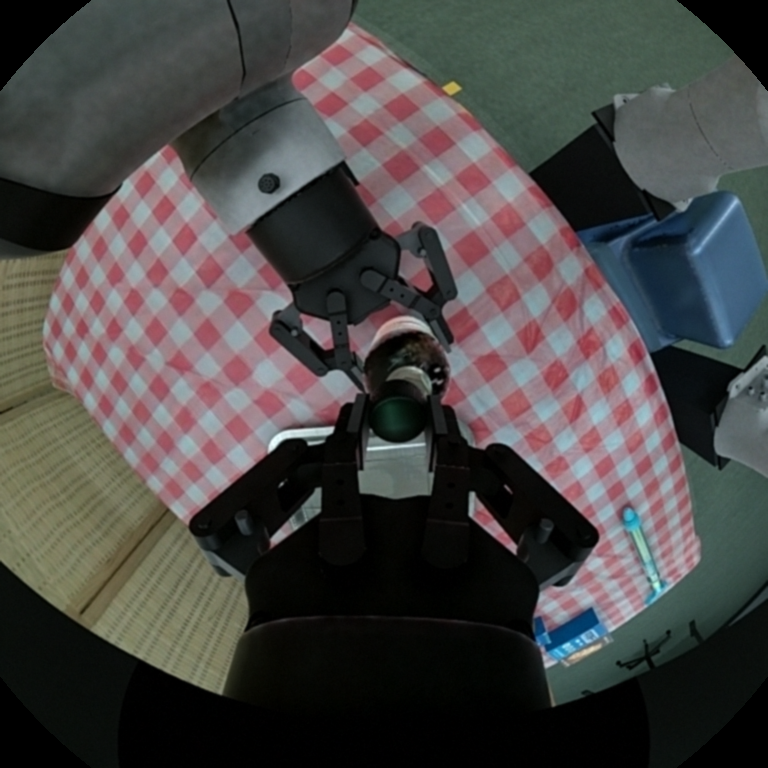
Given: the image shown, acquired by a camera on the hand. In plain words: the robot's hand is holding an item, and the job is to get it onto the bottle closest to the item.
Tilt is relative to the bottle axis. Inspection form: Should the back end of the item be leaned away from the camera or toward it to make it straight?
The back end should be leaned 10.9° toward the camera.

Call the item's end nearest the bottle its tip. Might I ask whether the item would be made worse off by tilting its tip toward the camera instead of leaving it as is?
Yes

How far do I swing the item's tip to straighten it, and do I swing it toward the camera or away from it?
10.9°, away from the camera

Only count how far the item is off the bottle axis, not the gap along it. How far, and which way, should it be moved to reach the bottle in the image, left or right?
6.4 mm right

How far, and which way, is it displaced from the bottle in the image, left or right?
6.4 mm left

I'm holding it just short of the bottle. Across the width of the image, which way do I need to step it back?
To the right.
